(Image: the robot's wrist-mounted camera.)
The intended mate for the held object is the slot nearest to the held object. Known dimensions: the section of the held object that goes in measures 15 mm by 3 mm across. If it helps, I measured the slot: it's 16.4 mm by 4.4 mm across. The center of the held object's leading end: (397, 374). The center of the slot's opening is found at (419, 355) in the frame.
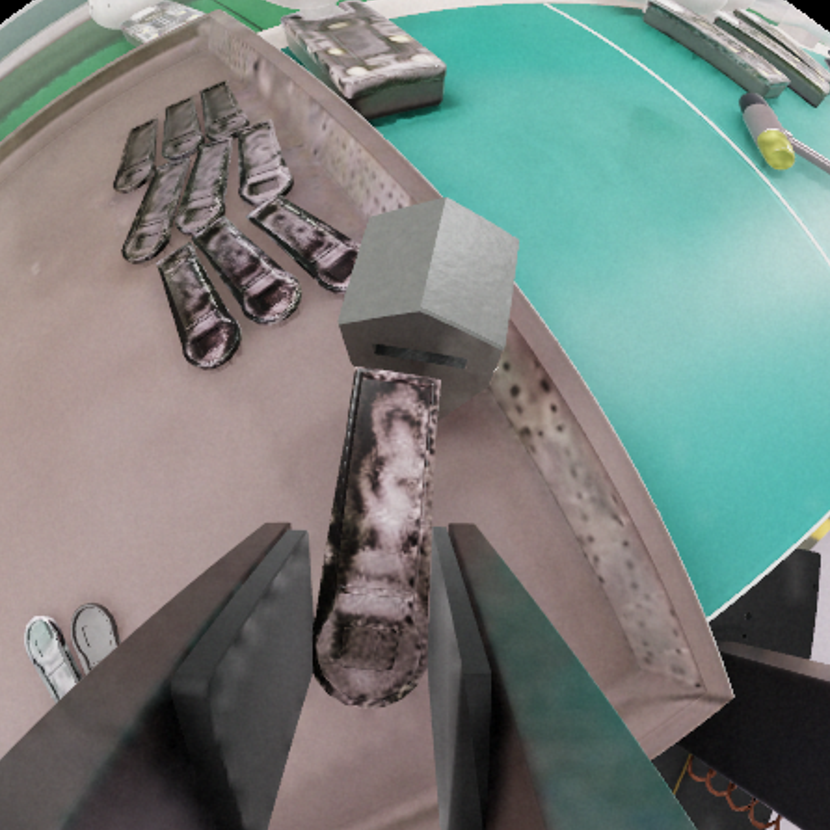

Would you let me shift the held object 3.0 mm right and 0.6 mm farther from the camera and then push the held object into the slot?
Not yet. Swing the held object's tail end 5 deg left, pivoting on its leading end. Turn it 12 deg counterclockwise, as seen from its tail end. Then make that move, and slide it straight in.

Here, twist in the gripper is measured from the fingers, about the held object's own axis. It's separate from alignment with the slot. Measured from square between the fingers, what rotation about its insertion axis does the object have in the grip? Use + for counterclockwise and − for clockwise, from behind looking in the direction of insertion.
-10°

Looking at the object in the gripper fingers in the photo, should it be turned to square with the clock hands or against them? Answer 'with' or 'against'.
against
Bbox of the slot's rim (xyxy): [372, 343, 467, 369]
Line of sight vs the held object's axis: 68 deg
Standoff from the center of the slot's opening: 4.7 mm
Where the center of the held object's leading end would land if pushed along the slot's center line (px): (402, 350)
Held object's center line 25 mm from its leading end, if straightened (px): (367, 517)
